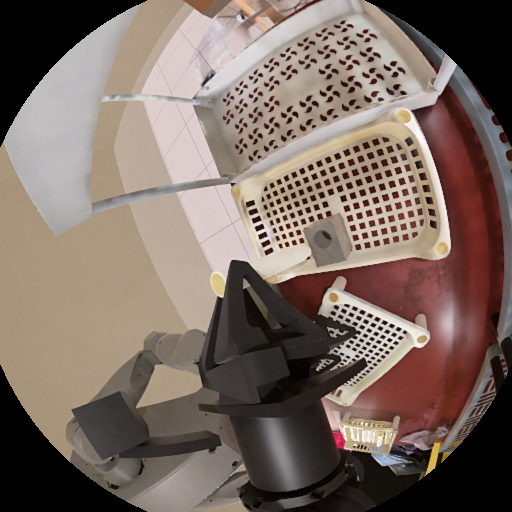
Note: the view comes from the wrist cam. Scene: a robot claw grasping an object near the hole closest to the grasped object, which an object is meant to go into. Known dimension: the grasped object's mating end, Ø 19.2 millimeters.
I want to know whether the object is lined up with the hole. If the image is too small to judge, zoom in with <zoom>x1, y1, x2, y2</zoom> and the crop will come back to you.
<zoom>250, 210, 350, 310</zoom>
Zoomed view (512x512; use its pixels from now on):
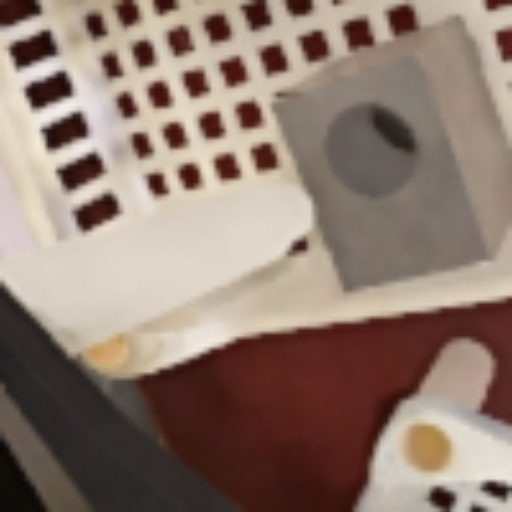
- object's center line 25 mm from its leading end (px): (241, 229)
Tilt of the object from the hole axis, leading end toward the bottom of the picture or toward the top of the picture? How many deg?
down, 10 degrees
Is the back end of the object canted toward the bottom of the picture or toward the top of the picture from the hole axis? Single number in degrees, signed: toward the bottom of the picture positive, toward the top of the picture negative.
-10
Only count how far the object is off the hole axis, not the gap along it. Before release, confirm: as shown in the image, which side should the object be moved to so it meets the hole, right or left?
Right
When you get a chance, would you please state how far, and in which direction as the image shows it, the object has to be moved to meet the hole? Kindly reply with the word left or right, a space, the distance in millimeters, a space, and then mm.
right 15 mm
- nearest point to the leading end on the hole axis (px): (350, 171)
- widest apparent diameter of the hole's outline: 99 px
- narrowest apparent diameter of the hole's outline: 88 px
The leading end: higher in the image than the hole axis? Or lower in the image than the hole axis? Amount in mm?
lower, 15 mm
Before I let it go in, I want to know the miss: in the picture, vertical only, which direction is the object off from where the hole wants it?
Down
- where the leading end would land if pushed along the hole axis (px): (310, 190)
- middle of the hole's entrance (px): (370, 151)
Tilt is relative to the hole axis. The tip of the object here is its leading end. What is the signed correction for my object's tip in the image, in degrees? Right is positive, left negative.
-5°
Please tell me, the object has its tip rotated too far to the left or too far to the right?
Too far to the right.
